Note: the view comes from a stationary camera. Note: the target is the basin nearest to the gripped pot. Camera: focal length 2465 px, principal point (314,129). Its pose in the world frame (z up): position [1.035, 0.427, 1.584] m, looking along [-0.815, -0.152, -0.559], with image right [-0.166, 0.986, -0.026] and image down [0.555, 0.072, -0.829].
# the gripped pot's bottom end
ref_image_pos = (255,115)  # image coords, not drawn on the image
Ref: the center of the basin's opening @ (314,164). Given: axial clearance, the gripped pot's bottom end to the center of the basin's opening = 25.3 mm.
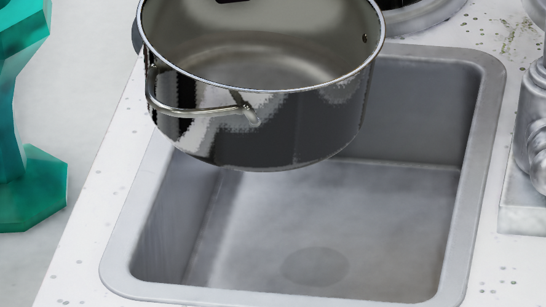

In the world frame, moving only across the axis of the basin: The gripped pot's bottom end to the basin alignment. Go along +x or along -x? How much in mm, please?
+x, 5 mm

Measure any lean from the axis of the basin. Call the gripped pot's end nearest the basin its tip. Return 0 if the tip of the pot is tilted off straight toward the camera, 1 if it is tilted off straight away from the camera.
1

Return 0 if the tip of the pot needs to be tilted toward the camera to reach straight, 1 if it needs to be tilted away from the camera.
0

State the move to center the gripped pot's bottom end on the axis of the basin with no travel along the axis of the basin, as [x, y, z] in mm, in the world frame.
[5.1, 32.5, 0.0]

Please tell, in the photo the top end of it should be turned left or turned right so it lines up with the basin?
left

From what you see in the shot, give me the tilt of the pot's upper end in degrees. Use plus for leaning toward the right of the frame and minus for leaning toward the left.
5°

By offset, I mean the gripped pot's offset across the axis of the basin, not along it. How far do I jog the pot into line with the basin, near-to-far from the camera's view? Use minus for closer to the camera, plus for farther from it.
-11 mm

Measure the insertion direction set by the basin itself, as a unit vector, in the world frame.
[0.00, 0.00, -1.00]

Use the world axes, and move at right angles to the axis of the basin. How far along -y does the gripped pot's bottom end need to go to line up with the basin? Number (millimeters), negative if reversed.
-32

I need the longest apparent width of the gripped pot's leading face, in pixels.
194 px

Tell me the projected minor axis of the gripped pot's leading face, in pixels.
112 px

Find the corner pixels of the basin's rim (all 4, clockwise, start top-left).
(210,43), (486,61), (436,305), (120,279)

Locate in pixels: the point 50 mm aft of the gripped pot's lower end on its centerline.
(260,37)

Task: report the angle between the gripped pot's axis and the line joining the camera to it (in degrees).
54°

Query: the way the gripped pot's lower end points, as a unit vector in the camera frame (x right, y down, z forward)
[-0.07, 0.81, 0.59]

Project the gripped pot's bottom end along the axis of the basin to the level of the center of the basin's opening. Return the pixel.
(256,154)

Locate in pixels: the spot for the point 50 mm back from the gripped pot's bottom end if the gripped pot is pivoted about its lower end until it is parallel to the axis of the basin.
(251,35)
